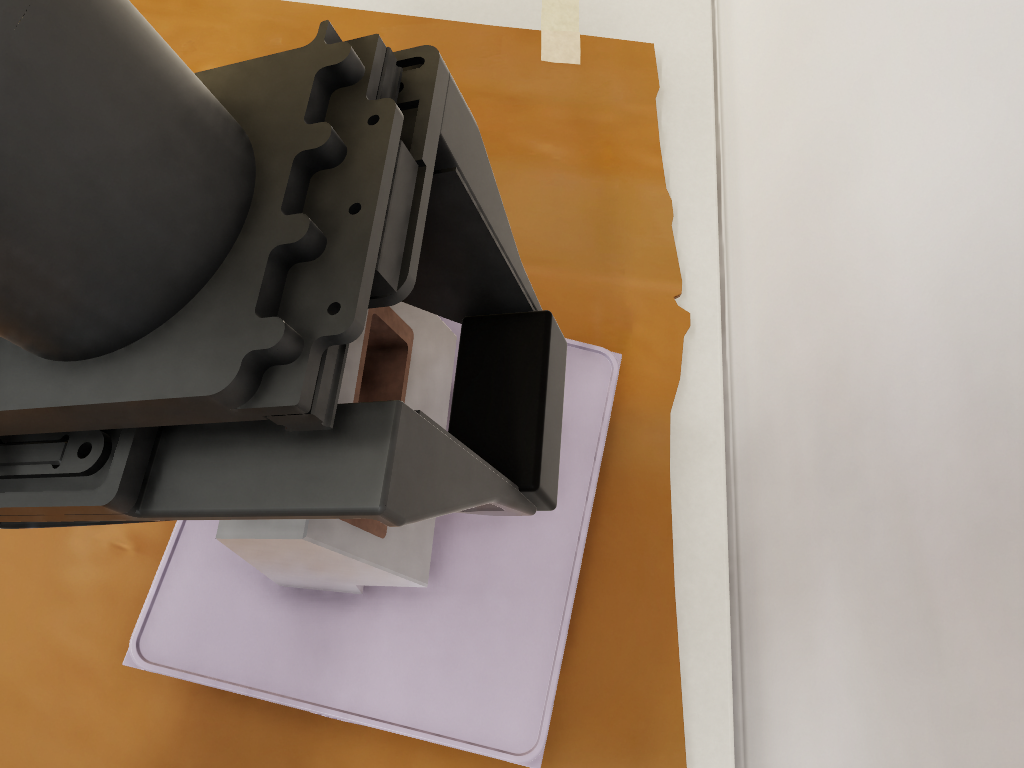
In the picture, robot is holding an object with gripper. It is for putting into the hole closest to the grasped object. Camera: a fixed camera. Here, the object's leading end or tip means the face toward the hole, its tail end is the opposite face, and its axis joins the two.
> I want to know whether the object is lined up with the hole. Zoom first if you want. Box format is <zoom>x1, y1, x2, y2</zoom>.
<zoom>250, 260, 580, 590</zoom>
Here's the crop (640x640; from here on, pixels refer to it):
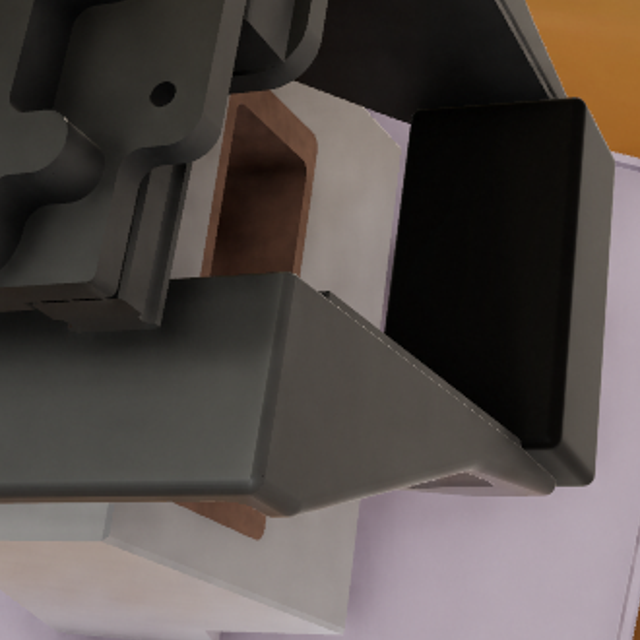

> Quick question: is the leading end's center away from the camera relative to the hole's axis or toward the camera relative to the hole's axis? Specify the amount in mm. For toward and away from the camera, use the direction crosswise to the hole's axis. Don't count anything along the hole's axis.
away, 6 mm

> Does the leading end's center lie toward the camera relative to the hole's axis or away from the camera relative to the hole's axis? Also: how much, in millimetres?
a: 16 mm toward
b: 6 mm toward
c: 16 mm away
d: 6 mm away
d

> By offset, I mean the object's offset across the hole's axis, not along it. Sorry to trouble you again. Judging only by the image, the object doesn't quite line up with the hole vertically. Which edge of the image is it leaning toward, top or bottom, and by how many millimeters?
Bottom, 1 mm

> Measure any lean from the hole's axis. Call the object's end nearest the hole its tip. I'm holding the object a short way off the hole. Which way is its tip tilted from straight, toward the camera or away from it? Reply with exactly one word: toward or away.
toward

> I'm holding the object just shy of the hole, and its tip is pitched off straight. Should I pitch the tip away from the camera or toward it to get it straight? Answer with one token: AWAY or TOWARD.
AWAY

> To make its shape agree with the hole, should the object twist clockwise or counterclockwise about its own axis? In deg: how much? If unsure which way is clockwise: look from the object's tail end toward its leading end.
counterclockwise, 2 degrees

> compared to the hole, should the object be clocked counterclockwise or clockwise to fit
counterclockwise

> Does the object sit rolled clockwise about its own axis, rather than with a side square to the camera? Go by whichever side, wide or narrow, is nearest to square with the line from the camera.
yes
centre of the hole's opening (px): [249, 299]
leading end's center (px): [413, 295]
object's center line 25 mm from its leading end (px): [584, 289]
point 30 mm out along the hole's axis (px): [443, 289]
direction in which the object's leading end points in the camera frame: [-0.95, 0.05, 0.31]
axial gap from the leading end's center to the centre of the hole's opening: 23 mm
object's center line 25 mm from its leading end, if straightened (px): [582, 287]
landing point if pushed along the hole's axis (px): [269, 303]
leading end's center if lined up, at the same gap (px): [396, 292]
